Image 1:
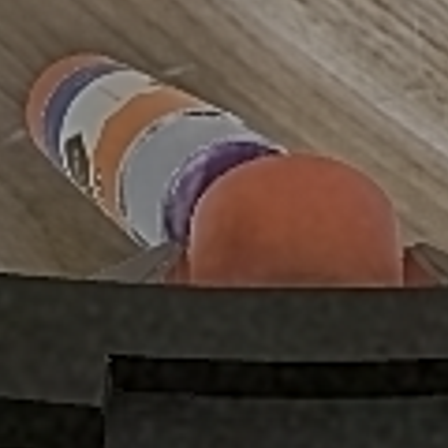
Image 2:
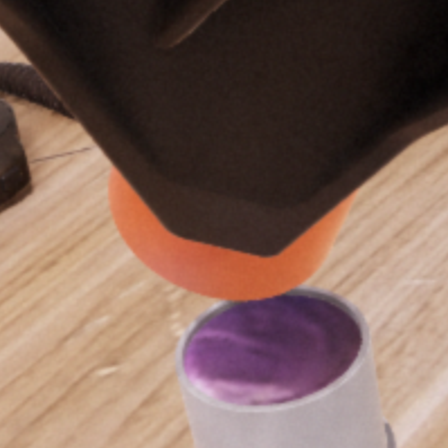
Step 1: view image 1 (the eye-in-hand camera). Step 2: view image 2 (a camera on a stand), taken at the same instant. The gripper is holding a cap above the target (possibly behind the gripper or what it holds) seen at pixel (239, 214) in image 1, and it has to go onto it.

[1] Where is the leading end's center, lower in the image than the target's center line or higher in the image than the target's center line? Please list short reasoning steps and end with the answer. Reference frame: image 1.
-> Leading end at (294, 234), target at (239, 214)
Gap along the axis ≈ 21.5 mm
Pushed straight on, it lands at (238, 200)
Its miss has a component of 13.7 px up in the image
Scale that way ≈ 6.34 px/mm
Offset = 13.7 / 6.34 = 2.2 mm
So: higher
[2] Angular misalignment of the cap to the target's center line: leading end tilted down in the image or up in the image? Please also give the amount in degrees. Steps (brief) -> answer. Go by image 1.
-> Leading end at (294, 234)
10 mm back along its center line: (294, 280)
If it were straight, that would be at (325, 252)
The difference has a component of 27.8 px down in the image
At about 7.29 px/mm, that's 27.8 / 7.29 = 3.8 mm
Its back end leans asin(3.8 / 10) = 22° that way, so its leading end points up in the image
So: up, 22 deg
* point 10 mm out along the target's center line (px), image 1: (264, 229)
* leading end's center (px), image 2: (223, 201)
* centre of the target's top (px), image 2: (271, 342)
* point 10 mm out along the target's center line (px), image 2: (258, 277)
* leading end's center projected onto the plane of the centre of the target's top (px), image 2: (254, 345)
